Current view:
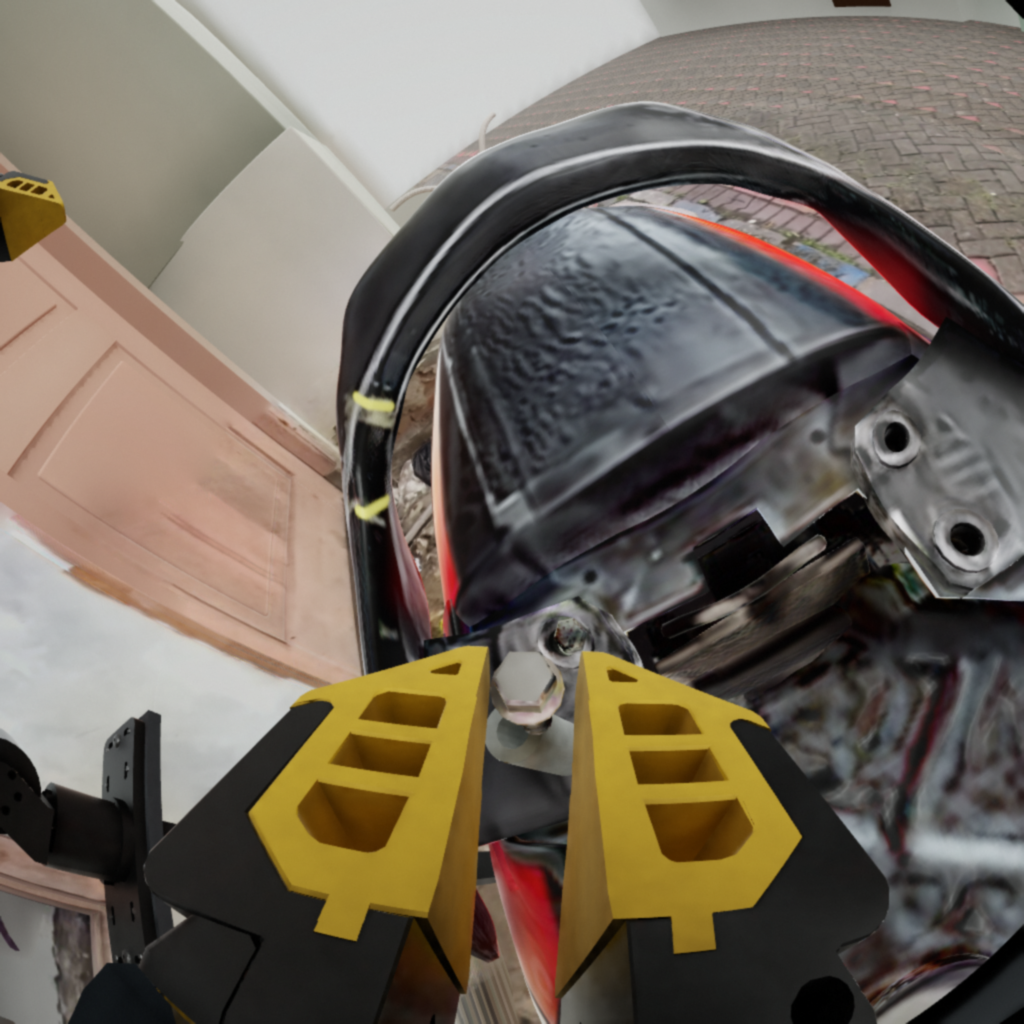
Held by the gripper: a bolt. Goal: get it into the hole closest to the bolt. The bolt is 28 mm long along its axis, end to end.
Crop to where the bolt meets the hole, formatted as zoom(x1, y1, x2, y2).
zoom(430, 610, 670, 850)
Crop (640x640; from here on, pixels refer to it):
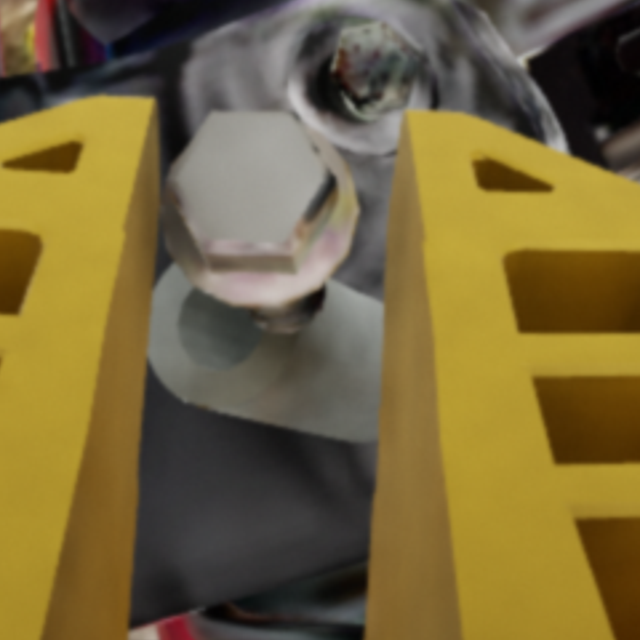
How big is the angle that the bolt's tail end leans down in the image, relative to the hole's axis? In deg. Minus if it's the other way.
-12
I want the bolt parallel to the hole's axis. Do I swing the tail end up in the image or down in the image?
Down
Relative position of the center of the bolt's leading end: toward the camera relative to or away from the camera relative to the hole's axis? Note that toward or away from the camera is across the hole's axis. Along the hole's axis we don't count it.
Toward
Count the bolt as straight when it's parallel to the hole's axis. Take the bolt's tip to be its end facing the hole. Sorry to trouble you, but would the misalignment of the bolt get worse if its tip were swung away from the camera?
Yes
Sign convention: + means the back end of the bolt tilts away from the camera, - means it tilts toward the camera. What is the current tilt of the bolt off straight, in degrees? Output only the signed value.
-18
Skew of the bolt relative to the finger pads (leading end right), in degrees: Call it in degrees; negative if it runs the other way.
6
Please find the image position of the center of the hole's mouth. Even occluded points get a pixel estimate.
(220, 322)
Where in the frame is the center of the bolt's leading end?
(284, 295)
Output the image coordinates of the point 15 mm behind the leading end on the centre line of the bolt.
(269, 241)
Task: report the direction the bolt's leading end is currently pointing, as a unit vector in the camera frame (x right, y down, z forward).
[0.12, 0.63, 0.77]
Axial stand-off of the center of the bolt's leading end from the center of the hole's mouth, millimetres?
2 mm
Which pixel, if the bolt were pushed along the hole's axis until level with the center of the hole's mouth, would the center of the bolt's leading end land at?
(293, 299)
